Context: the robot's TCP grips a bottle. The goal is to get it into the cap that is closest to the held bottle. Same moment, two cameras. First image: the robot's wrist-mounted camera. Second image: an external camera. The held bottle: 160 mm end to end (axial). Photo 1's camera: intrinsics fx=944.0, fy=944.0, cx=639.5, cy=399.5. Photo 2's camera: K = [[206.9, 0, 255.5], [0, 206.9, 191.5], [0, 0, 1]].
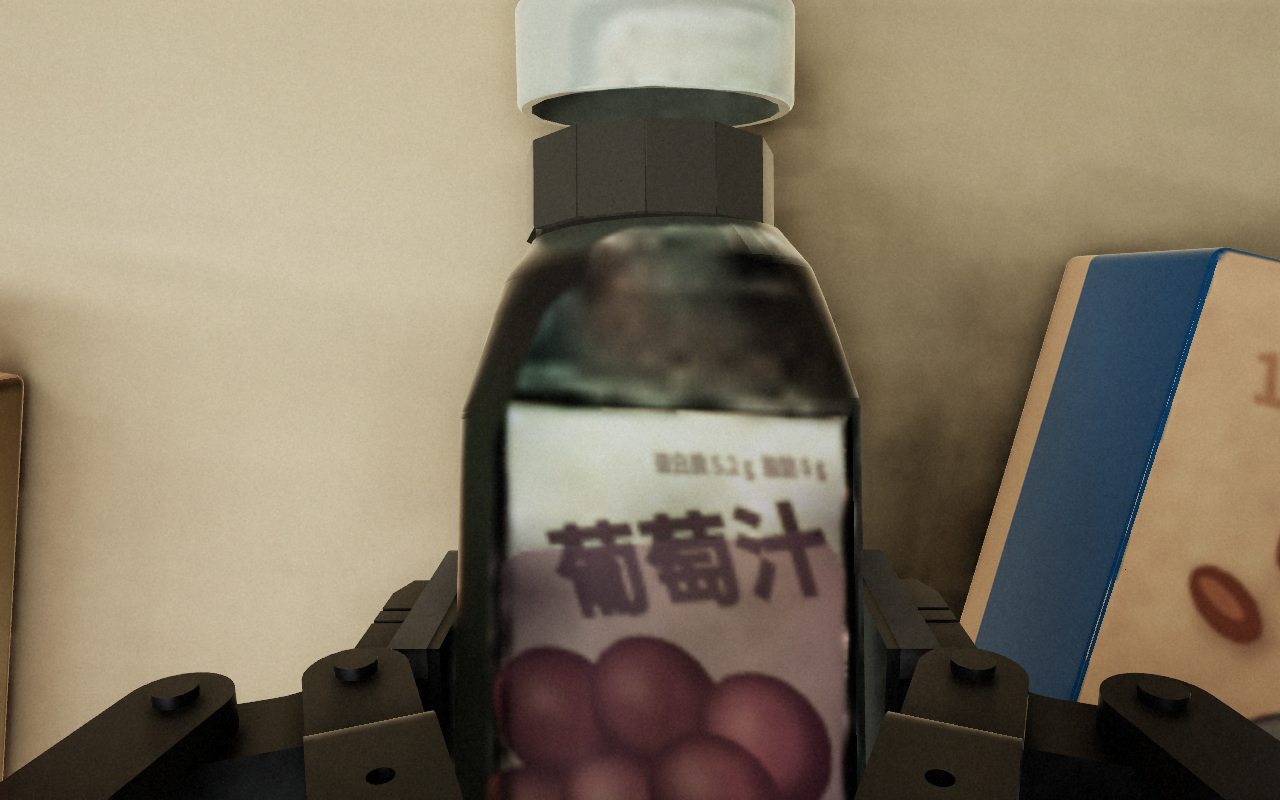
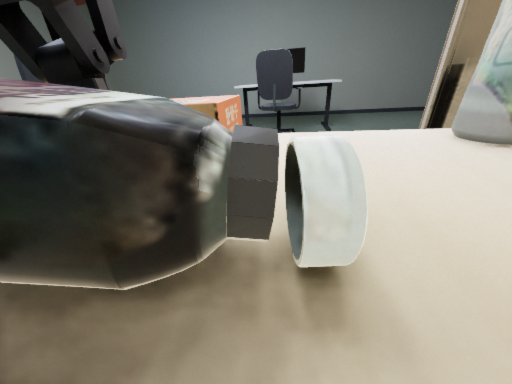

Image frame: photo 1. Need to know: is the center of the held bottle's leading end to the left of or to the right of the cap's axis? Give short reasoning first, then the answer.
Leading end at (649, 156), cap at (655, 111)
Gap along the axis ≈ 7.6 mm
Pushed straight in, it lands at (649, 104)
Its miss has a component of 5.8 px left
Scale that way ≈ 6.52 px/mm
Offset = 5.8 / 6.52 = 0.9 mm
Final answer: left
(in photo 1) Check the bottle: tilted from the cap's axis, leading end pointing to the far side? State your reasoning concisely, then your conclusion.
If it were straight, the bottle would be seen about 83° from end-on
It's seen about 74° from end-on
Its tail end leans 83 - 74 = 9° to the near side, so its leading end points to the far side
Final answer: yes
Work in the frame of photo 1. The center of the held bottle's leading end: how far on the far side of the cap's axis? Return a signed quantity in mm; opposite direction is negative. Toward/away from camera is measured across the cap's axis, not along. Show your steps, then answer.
Photo 1: leading end at (649, 156), cap at (655, 111)
Photo 2: leading end at (269, 185), cap at (292, 201)
Let g be the gap along the axis, d the offset away from photo 1's camera, and s the offset to the right in photo 1
s ≈ -0.9 mm
In photo 1 it looks 6.5 mm out along the axis: 0.99 g + 0.17 d = 6.5
In photo 2 it looks -5.5 mm across the axis (down is positive): 0.84 d + 0.54 s = -5.5
Solving: g = 7.6 mm, d = -6.0 mm
Final answer: -6.0
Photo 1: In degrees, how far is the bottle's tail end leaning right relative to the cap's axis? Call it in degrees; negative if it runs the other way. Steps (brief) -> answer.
Leading end at (649, 156)
50 mm back along its center line: (653, 487)
If it were straight, that would be at (647, 480)
The difference has a component of 5.7 px right
At about 6.5 px/mm, that's 5.7 / 6.5 = 0.9 mm
Its tail end leans asin(0.9 / 50) = 1° that way, so its leading end points left
Final answer: 1
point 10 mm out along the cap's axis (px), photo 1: (654, 176)
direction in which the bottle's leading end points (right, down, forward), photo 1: [-0.01, -1.00, 0.03]
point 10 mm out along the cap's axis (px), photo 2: (263, 202)
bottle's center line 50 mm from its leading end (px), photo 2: (115, 172)
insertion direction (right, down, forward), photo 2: [1.00, -0.05, -0.04]
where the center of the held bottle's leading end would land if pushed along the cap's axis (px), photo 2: (292, 184)
